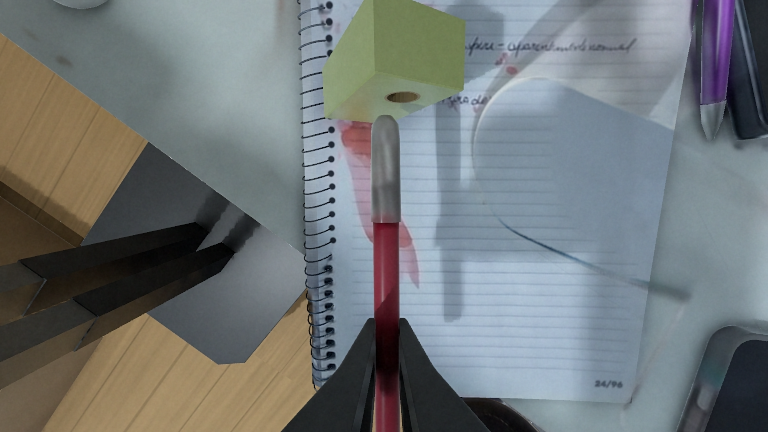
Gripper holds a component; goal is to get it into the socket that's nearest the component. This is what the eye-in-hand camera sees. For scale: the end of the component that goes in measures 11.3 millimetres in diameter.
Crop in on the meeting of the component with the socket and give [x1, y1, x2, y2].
[300, 10, 490, 200]
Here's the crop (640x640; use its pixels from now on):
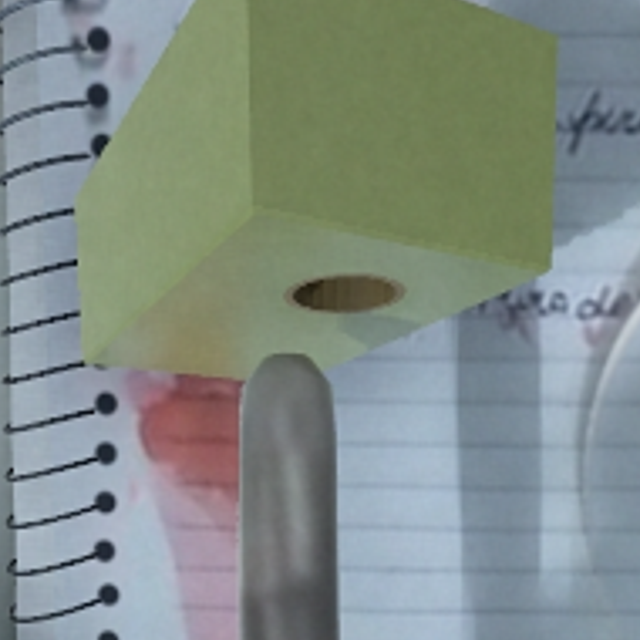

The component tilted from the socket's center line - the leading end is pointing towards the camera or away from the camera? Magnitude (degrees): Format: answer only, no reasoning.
away, 4.8°

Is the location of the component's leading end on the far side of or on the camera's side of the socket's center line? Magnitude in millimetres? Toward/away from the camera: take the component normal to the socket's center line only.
camera's side, 3.9 mm

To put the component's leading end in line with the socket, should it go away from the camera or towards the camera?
away
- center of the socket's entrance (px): (344, 295)
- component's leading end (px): (287, 356)
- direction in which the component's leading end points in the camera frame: [-0.01, -1.00, -0.06]

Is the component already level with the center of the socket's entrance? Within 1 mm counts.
no
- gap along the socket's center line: 7.6 mm
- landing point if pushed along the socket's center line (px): (286, 285)
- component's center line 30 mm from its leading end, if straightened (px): (291, 620)
